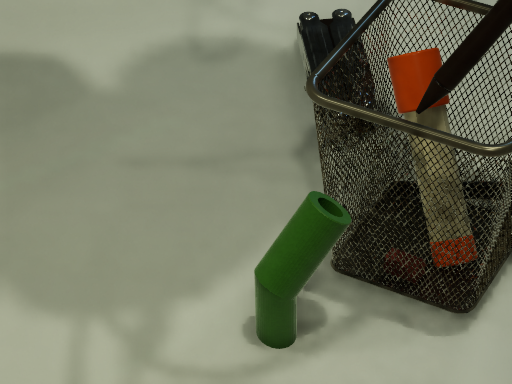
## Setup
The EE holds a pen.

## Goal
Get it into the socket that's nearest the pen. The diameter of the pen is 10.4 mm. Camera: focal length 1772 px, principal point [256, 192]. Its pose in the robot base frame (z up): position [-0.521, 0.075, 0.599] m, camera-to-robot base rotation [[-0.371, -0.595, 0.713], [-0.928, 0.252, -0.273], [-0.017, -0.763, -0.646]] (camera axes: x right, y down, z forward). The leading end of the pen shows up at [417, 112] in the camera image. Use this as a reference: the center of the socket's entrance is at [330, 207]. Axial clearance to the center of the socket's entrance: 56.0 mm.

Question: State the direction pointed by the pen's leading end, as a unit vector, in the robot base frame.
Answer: [0.01, 0.67, -0.74]
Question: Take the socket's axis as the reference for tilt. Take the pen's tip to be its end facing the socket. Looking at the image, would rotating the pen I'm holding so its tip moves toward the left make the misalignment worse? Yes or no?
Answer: Yes
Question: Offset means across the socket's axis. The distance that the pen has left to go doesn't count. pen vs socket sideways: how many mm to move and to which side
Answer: 6 mm, left
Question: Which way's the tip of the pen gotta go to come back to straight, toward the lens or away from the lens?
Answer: Away
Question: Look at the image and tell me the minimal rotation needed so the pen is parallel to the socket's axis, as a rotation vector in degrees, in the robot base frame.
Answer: [-6, 1, 0]
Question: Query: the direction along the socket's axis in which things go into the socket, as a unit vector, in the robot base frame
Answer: [0.00, 0.59, -0.80]
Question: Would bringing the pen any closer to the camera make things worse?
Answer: No
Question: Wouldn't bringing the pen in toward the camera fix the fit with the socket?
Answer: Yes
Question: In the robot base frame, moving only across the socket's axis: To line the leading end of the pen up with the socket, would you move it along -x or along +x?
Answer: +x
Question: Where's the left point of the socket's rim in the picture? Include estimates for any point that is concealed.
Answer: [318, 198]
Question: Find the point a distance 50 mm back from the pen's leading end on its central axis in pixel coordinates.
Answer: [495, 23]
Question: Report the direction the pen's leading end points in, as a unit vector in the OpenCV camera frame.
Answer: [-0.62, 0.73, 0.31]
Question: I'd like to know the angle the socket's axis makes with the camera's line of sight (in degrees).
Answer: 70°
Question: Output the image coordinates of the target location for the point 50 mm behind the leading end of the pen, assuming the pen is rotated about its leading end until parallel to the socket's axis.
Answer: [486, 17]
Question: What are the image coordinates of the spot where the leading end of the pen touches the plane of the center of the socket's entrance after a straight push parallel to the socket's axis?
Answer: [343, 213]
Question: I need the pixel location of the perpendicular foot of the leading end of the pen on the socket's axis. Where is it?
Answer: [404, 105]
